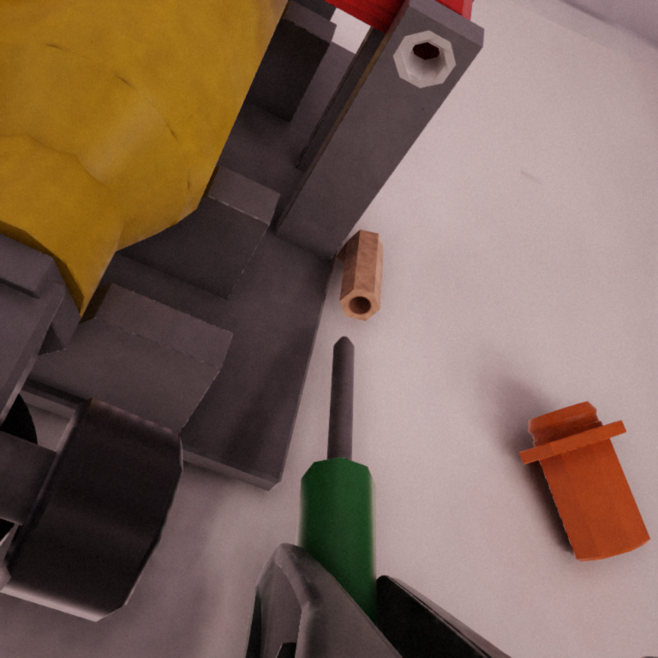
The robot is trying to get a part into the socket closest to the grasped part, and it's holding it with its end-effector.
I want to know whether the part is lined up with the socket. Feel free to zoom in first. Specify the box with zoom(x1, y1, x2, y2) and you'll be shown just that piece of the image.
zoom(290, 280, 430, 420)
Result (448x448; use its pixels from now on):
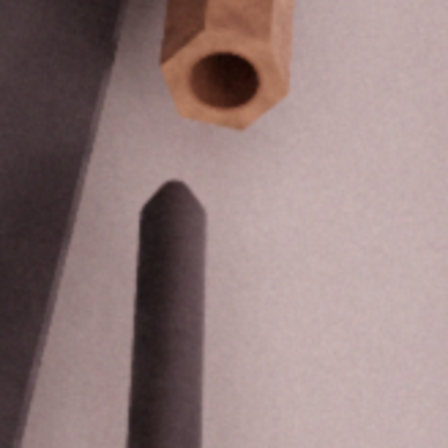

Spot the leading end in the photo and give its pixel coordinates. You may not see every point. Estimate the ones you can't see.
(174,188)

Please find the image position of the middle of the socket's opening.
(224,81)

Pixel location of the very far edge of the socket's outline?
(221,108)

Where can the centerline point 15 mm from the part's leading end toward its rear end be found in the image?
(170,305)

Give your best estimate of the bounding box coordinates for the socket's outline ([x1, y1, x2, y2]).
[189, 52, 258, 108]

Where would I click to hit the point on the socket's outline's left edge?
(189,77)

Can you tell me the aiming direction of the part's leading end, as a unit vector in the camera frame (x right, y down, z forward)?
[0.04, -0.64, 0.76]

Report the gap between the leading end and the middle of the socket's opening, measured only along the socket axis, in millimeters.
13.8

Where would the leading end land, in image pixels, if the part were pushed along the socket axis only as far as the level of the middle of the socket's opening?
(185,94)

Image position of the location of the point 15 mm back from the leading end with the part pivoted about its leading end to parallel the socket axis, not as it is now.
(161,303)

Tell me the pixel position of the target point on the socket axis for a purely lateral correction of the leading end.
(215,175)

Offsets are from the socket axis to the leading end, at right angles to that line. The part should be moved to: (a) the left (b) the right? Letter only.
b

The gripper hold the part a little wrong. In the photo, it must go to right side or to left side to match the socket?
Right side

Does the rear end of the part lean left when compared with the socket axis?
No

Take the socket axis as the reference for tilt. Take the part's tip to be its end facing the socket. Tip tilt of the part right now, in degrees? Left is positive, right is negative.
+2.7°

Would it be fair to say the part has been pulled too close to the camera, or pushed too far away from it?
pushed
